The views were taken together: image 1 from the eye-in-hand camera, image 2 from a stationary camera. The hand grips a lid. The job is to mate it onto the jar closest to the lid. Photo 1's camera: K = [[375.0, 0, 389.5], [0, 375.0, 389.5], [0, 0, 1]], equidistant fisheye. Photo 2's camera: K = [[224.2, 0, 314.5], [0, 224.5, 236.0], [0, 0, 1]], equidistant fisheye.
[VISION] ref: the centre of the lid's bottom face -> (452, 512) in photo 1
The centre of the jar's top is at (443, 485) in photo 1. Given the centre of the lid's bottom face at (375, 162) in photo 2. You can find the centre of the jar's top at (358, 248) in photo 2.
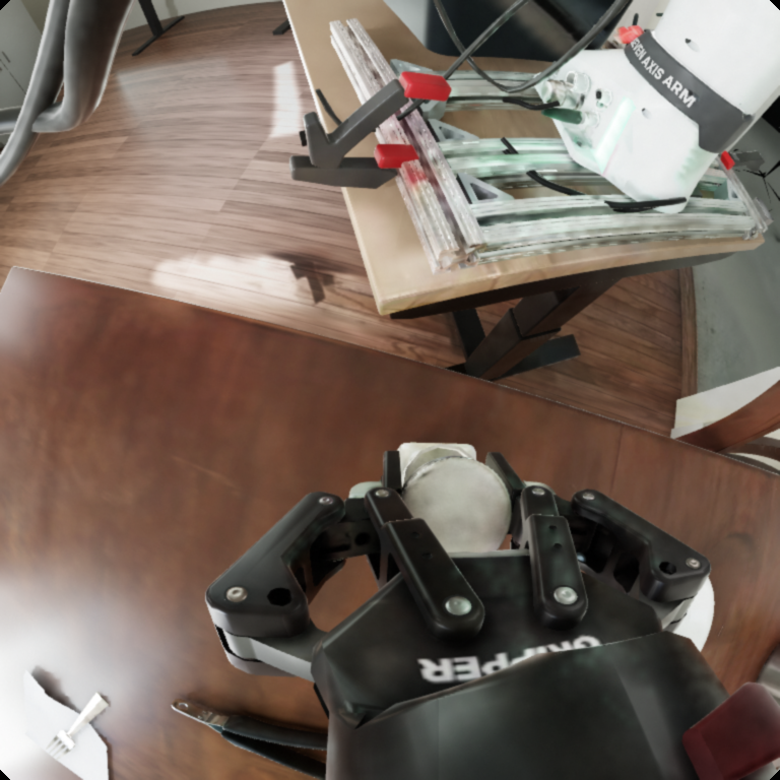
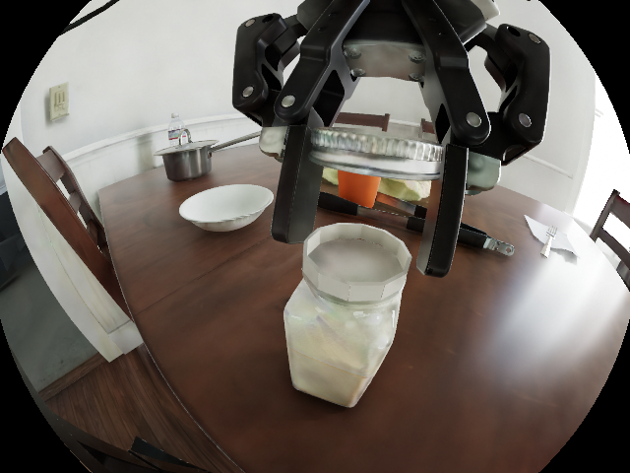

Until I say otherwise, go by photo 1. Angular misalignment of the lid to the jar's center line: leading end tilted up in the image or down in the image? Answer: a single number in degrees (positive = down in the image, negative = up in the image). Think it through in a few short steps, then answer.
Leading end at (452, 512)
10 mm back along its center line: (457, 515)
If it were straight, that would be at (457, 515)
The difference has a component of 0.3 px down in the image
At about 2.68 px/mm, that's 0.3 / 2.68 = 0.1 mm
Its back end leans asin(0.1 / 10) = 1° that way, so its leading end points up in the image
Answer: -1
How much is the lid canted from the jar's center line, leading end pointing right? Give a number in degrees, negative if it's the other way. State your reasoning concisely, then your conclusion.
Leading end at (452, 512)
10 mm back along its center line: (457, 515)
If it were straight, that would be at (457, 515)
The difference has a component of 0.2 px left
At about 2.69 px/mm, that's 0.2 / 2.69 = 0.1 mm
Its back end leans asin(0.1 / 10) = 1° that way, so its leading end points right
Answer: 1
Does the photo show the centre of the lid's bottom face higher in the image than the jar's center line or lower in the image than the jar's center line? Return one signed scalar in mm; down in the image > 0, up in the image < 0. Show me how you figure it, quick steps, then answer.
Leading end at (452, 512), jar at (443, 485)
Gap along the axis ≈ 28.1 mm
Pushed straight on, it lands at (441, 505)
Its miss has a component of 20.4 px down in the image
Scale that way ≈ 2.13 px/mm
Offset = 20.4 / 2.13 = 9.6 mm
Answer: 9.6
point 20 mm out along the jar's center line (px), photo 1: (451, 487)
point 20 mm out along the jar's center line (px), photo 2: (365, 192)
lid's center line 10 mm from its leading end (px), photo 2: (378, 132)
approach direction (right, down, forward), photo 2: [-0.03, 0.86, 0.51]
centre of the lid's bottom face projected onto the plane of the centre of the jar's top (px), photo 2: (365, 235)
